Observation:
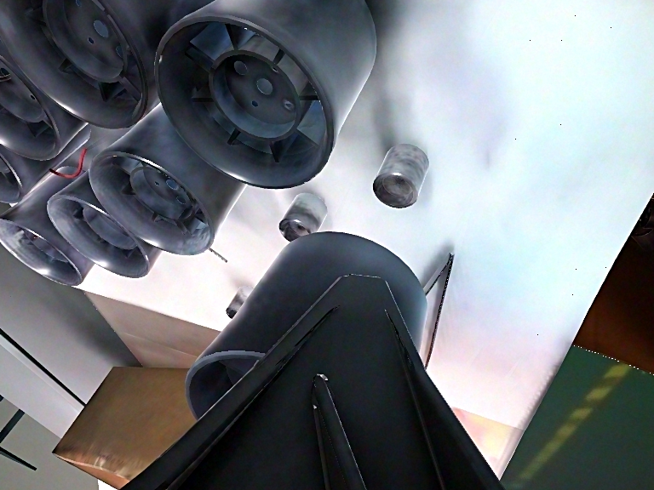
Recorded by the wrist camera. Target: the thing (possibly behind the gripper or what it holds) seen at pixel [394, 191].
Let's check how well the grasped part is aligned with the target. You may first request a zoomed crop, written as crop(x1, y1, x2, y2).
crop(190, 140, 480, 430)
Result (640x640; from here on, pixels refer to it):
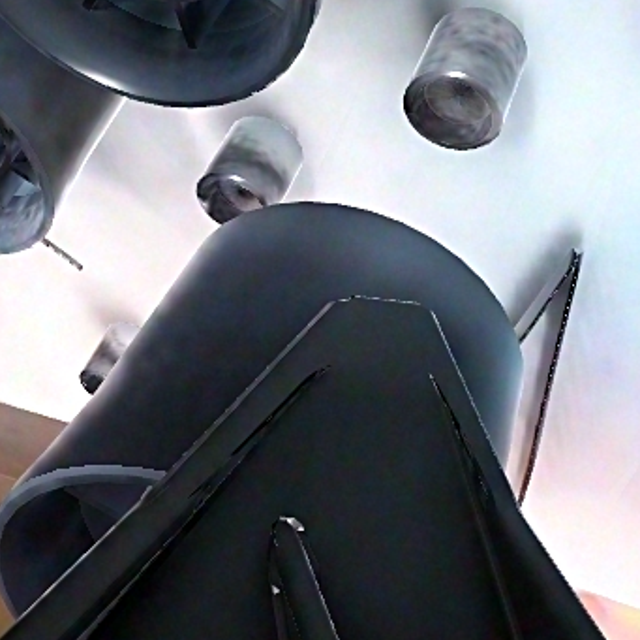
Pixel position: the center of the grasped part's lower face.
x=345, y=347
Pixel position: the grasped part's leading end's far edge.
x=302, y=450
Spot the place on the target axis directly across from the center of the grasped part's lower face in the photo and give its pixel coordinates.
x=358, y=334
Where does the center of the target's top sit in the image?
x=450, y=114
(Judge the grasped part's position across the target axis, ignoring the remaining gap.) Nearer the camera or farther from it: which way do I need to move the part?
Nearer the camera.
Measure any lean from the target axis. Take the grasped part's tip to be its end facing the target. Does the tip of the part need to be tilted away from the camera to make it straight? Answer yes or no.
no
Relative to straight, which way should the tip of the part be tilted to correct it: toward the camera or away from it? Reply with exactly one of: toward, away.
toward
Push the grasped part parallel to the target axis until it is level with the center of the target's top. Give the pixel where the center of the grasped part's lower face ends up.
x=437, y=129
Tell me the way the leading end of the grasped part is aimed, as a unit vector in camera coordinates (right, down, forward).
[0.32, -0.58, 0.75]
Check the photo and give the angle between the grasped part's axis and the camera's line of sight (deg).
46°
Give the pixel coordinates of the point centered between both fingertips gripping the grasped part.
x=235, y=442
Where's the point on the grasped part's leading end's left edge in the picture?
x=184, y=277
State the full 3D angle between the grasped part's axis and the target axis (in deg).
11°
